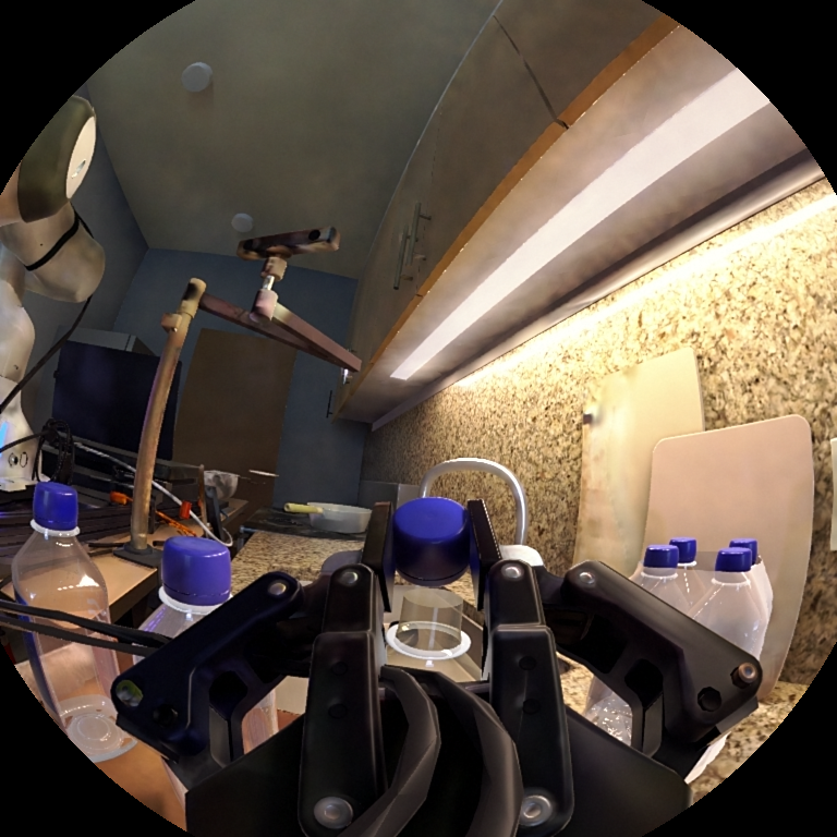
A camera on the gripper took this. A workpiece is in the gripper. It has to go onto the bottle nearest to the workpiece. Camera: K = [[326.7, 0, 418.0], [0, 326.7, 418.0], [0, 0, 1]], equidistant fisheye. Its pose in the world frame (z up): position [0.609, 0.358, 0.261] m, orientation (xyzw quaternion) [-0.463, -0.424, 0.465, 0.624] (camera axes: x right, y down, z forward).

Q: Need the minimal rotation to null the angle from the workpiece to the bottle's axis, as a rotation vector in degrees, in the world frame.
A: [-14, -29, 0]

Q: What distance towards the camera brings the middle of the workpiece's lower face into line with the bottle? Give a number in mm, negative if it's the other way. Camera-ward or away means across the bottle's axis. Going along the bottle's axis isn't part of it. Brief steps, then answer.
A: Bottom at x=431, y=560, bottle at x=433, y=596
Gap along the axis ≈ 14.4 mm
Pushed straight on, it lands at x=428, y=595
Its miss has a component of 1.3 px further from the camera
Scale that way ≈ 0.79 px/mm
Offset = 1.3 / 0.79 = 1.6 mm
Answer: +1.6

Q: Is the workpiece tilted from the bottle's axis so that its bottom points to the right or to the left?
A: right

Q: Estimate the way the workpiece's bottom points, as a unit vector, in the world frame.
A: [-0.48, 0.23, -0.85]

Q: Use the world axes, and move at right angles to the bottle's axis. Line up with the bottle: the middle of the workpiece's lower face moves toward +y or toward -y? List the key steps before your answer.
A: Move to the right ≈ 2.2 mm, along [0.28, 0.96, 0.00]
Move further from the camera ≈ -1.7 mm, along [-0.96, 0.28, 0.00]
y: 2.2 × 0.96 + -1.7 × 0.28 = 1.6 mm
Answer: +y

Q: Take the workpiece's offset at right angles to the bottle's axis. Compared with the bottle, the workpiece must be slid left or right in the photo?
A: Right

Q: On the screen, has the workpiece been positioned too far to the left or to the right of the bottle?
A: It has been positioned too far to the left.

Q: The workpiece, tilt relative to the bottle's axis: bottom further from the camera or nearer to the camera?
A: further
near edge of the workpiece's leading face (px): x=430, y=588
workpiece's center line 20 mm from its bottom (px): x=430, y=519
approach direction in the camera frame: [-0.10, 0.97, -0.21]
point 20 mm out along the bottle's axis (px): x=439, y=547
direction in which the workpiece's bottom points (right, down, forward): [0.04, 0.95, 0.32]
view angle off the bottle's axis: 71°
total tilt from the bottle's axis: 32°
